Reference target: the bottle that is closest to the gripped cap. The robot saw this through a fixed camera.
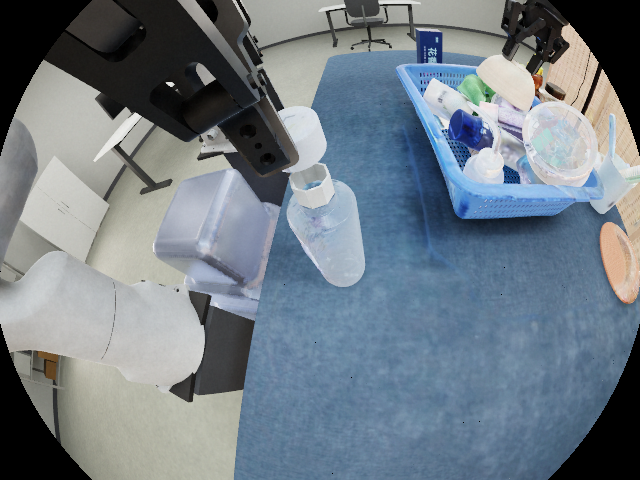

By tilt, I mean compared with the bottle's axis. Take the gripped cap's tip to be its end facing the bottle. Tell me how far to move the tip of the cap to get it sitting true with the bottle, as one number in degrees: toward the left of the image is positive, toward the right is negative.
2.5°

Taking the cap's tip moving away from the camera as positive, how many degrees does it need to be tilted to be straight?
-5.9°

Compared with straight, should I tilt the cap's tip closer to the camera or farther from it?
Closer to the camera.
